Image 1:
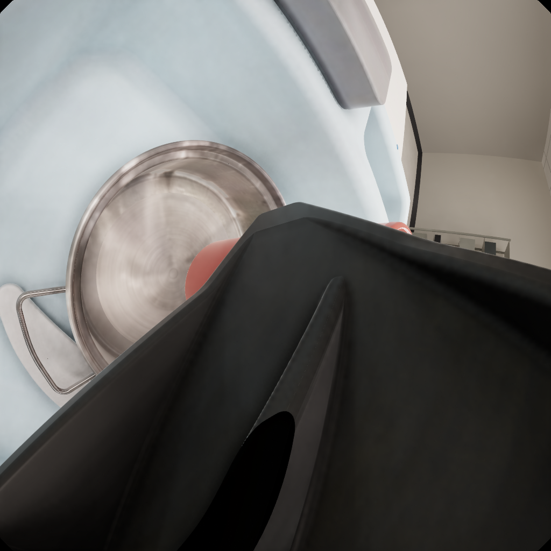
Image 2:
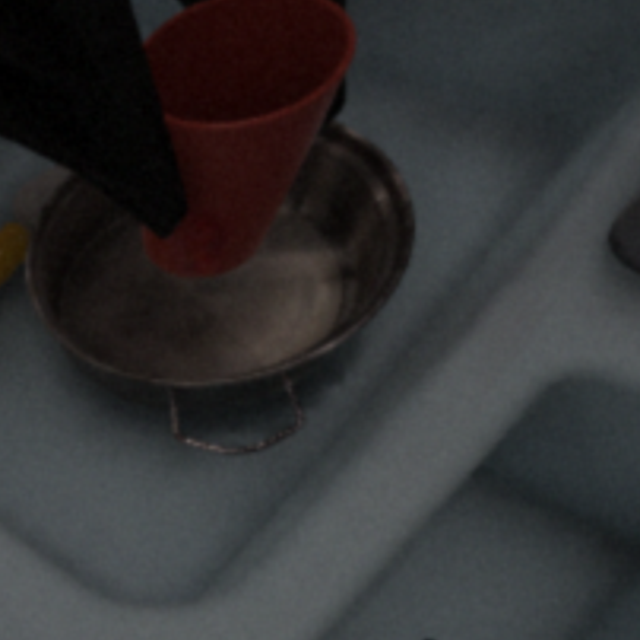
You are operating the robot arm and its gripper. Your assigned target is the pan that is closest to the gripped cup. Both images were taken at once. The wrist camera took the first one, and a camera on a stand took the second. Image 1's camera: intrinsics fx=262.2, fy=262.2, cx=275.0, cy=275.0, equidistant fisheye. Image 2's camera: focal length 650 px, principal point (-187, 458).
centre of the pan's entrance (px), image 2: (197, 237)
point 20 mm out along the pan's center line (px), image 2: (204, 191)

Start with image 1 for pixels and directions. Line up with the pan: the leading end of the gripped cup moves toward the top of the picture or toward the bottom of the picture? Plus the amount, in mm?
down, 1.3 mm

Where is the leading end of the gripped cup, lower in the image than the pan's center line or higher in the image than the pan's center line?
higher
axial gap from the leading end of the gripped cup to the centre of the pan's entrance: 2.9 mm
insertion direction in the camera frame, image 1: [-0.77, -0.14, 0.62]
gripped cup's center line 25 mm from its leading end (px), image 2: (214, 171)
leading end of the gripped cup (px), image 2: (201, 236)
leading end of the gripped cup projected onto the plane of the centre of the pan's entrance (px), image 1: (218, 283)
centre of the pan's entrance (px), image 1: (214, 286)

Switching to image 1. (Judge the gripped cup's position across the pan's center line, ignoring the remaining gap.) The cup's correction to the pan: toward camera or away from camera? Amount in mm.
Toward camera, 1.4 mm.

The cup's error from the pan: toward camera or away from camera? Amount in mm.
Away from camera, 1.4 mm.
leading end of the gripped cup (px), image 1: (223, 285)
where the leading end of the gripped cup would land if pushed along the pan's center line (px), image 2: (200, 242)
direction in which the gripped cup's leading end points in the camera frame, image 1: [-0.74, -0.12, 0.66]
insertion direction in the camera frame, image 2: [0.40, 0.35, 0.84]

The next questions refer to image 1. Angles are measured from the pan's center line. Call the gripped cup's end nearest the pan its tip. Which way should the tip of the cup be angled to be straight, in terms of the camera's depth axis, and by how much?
Toward the camera, 3°
